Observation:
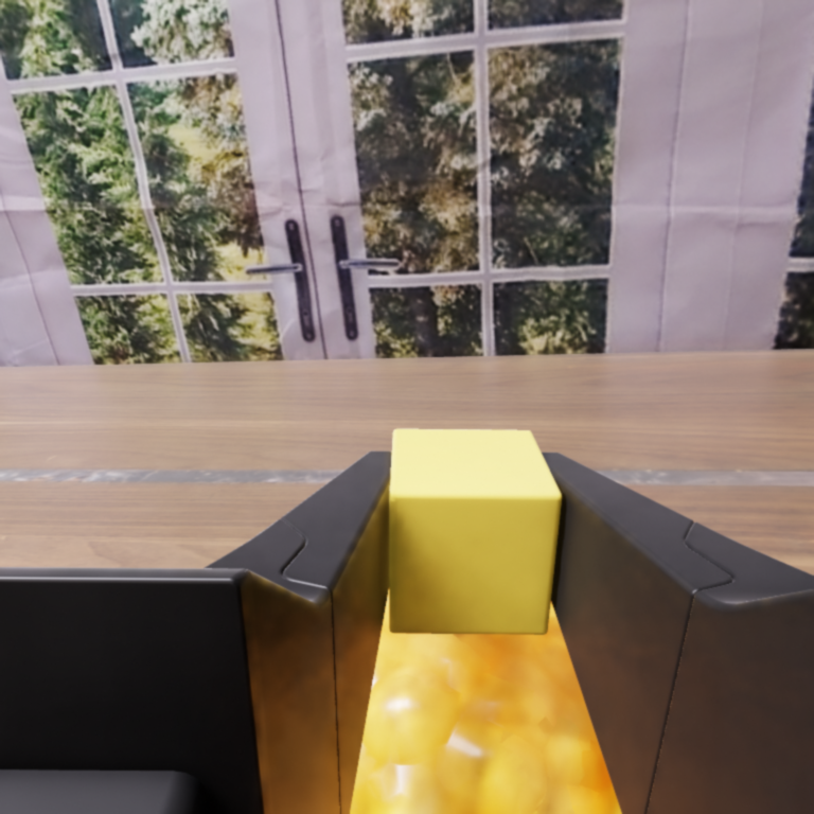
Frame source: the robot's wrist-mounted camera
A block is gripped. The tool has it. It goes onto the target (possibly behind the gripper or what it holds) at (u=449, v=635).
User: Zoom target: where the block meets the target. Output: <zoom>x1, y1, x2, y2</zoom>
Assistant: <zoom>320, 410, 690, 780</zoom>
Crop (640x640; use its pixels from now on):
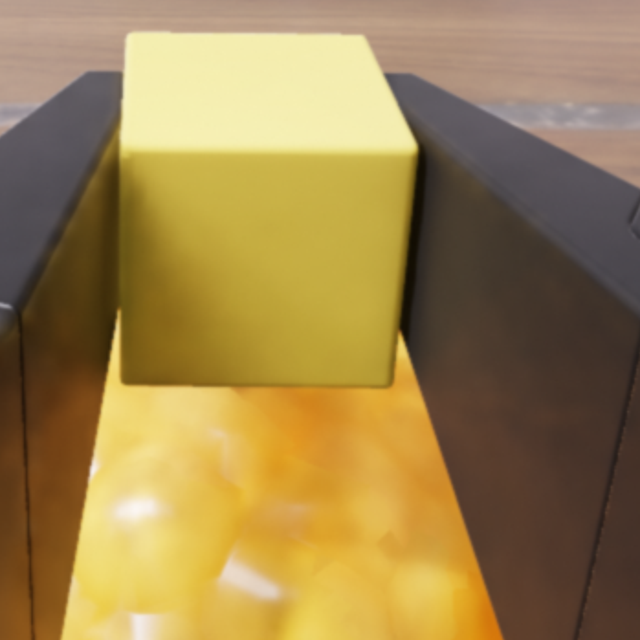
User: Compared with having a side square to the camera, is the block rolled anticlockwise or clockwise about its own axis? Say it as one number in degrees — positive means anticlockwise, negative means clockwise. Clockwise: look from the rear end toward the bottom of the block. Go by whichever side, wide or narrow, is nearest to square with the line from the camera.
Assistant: +6
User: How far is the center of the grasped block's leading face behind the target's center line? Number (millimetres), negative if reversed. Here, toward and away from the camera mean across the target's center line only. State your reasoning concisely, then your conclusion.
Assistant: Bottom at (246, 306), target at (224, 390)
Gap along the axis ≈ 16.4 mm
Pushed straight on, it lands at (252, 434)
Its miss has a component of 45.0 px toward the viewer
Scale that way ≈ 6.69 px/mm
Offset = 45.0 / 6.69 = 6.7 mm
Answer: -6.7
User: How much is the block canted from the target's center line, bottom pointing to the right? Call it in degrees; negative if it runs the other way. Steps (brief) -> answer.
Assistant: Bottom at (246, 306)
20 mm back along its center line: (254, 126)
If it were straight, that would be at (237, 129)
The difference has a component of 17.7 px to the right
At about 10.75 px/mm, that's 17.7 / 10.75 = 1.6 mm
Its rear end leans asin(1.6 / 20) = 5° that way, so its bottom points to the left
Answer: -5
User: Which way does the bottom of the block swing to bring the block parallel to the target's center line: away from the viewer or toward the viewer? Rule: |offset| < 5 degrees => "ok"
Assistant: ok
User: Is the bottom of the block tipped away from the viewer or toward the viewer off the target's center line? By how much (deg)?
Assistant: toward, 1 degree
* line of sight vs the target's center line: 48 degrees
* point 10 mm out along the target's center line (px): (219, 316)
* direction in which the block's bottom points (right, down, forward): [-0.01, 0.94, 0.35]
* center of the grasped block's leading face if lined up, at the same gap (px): (216, 266)
